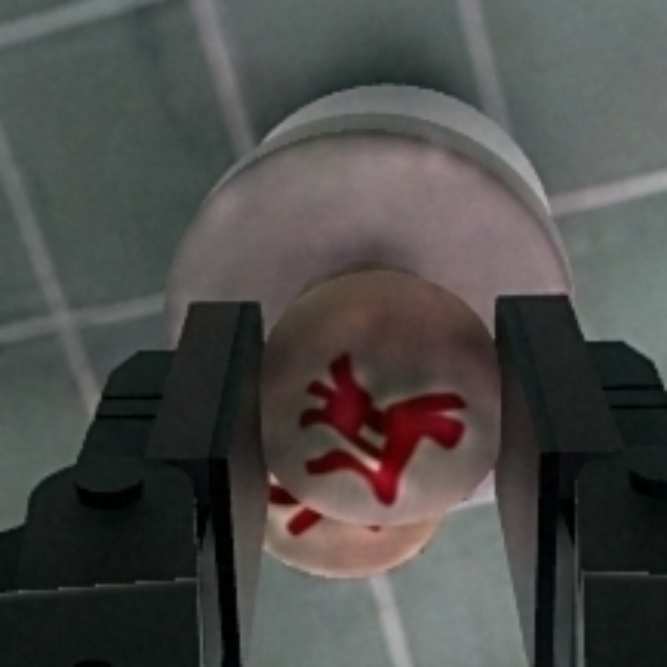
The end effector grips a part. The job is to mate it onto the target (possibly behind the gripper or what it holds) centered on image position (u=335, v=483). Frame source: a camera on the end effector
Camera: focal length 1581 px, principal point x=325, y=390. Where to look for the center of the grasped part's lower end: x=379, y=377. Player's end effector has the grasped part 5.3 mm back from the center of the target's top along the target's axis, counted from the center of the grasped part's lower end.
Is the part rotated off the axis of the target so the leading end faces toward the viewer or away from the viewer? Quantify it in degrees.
toward, 5 degrees

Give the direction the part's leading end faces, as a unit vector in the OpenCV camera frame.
[0.02, -0.49, 0.87]

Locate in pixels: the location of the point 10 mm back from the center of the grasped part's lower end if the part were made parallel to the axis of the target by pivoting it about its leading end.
x=371, y=416

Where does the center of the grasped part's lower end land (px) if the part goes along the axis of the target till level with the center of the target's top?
x=383, y=358

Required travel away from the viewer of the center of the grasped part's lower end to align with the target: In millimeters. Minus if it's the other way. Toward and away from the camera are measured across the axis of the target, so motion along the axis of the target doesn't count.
+16

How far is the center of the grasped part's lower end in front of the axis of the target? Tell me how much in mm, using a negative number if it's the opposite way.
+16
